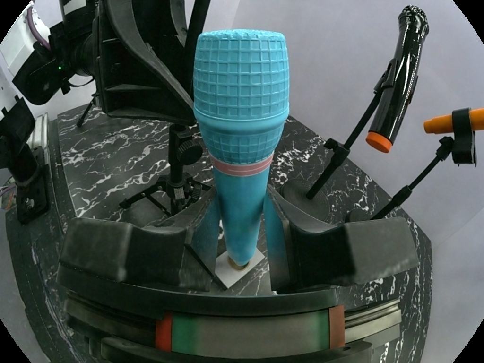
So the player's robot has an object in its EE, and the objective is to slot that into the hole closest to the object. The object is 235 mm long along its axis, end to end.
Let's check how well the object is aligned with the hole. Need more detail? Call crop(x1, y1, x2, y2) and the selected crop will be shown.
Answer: crop(220, 200, 320, 300)
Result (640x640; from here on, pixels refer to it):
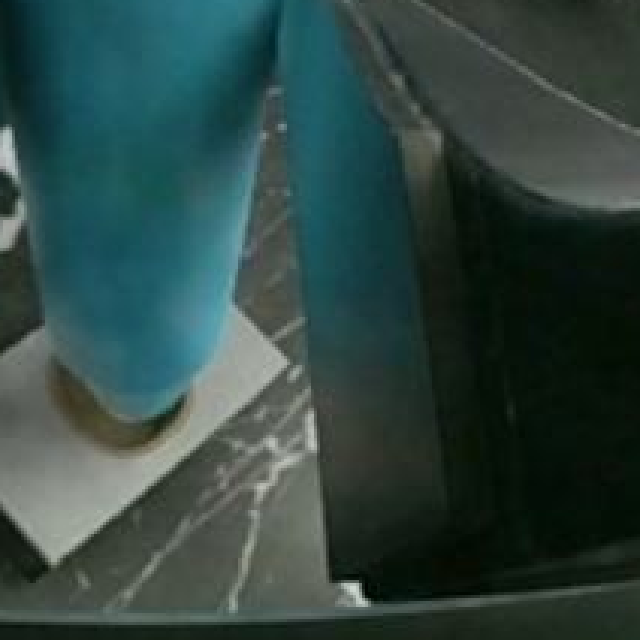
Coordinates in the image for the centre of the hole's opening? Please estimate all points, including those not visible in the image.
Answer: (121, 386)
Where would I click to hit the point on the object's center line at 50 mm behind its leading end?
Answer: (137, 280)
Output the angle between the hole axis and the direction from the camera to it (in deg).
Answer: 25°
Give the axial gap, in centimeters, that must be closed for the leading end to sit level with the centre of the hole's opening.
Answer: 1.00 cm
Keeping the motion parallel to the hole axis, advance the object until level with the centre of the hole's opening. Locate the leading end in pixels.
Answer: (123, 399)
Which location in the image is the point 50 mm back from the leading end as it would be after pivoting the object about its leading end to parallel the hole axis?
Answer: (217, 287)
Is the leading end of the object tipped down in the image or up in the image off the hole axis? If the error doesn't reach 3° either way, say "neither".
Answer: neither
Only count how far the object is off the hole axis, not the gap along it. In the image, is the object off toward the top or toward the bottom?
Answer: Bottom
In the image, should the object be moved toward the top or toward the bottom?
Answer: Top
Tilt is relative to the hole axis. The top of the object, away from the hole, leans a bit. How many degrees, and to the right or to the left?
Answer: 16° to the left
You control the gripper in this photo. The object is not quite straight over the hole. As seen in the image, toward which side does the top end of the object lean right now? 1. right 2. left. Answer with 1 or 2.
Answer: 2
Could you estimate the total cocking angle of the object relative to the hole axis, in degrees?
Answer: 16°
